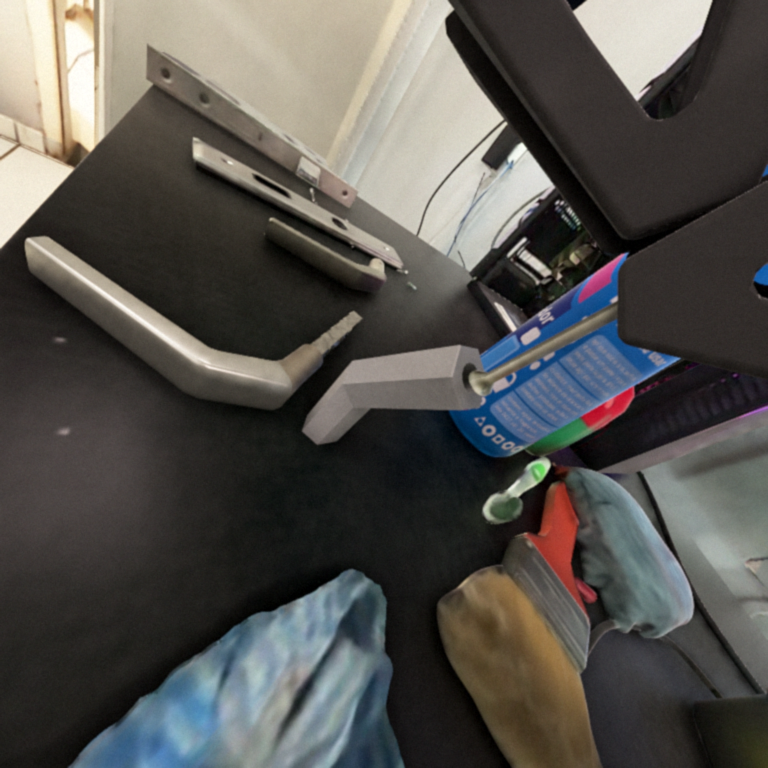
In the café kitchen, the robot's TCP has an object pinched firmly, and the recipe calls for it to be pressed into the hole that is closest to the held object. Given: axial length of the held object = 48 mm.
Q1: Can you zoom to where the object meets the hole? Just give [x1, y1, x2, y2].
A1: [400, 280, 590, 470]
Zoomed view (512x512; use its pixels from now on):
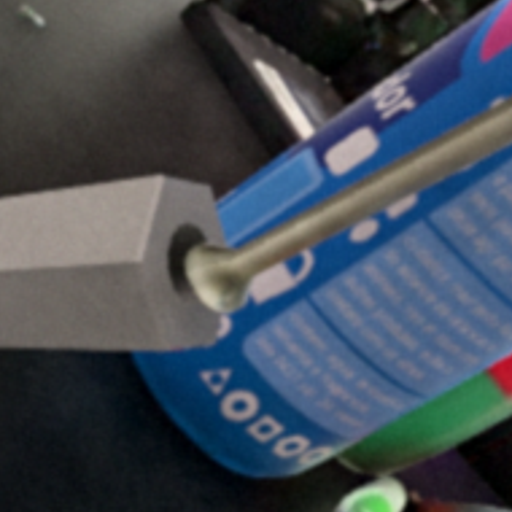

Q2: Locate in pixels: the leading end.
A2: [209, 281]

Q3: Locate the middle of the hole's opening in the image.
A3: [191, 263]

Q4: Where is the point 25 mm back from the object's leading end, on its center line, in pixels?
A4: [485, 137]

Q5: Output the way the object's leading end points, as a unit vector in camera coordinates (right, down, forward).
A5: [-0.62, 0.44, 0.65]

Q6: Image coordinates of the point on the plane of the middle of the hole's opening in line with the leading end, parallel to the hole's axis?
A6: [187, 282]

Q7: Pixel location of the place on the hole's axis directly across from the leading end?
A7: [213, 262]

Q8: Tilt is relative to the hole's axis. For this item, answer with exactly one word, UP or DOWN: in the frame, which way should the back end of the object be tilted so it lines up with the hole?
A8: DOWN

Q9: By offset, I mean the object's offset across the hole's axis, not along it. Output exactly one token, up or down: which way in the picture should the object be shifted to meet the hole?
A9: up

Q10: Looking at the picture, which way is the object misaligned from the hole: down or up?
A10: Down
